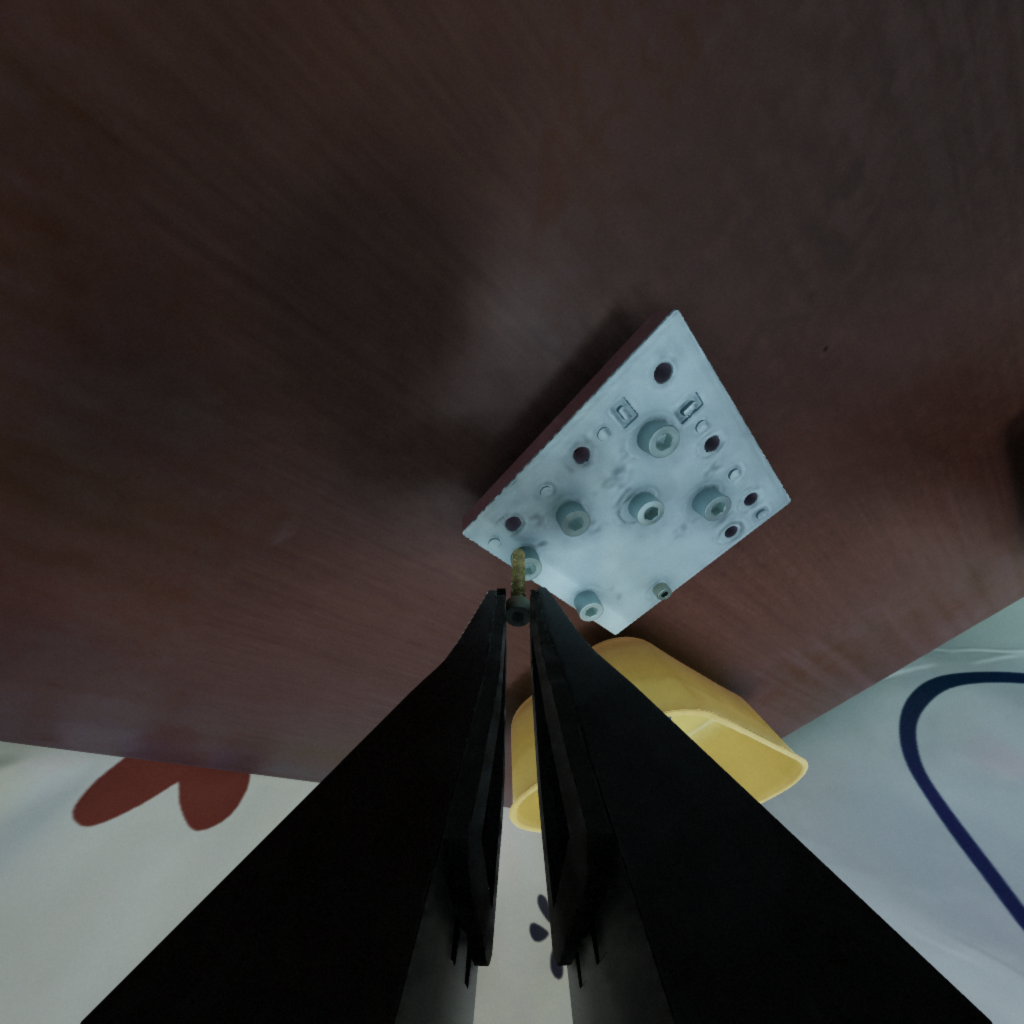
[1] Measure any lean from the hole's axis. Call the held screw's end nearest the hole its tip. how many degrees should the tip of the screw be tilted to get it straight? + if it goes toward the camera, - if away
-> +5°
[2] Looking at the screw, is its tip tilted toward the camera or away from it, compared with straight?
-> away
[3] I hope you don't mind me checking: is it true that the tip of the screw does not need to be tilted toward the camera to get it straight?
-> No
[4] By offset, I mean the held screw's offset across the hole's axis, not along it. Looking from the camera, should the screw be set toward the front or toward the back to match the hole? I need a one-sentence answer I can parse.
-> It should be set toward the front.
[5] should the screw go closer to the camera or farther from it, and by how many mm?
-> closer to the camera, 6.9 mm
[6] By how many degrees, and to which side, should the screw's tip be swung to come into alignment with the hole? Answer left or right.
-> 9 degrees, left
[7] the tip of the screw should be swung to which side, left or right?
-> left
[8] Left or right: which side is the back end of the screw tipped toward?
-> Left
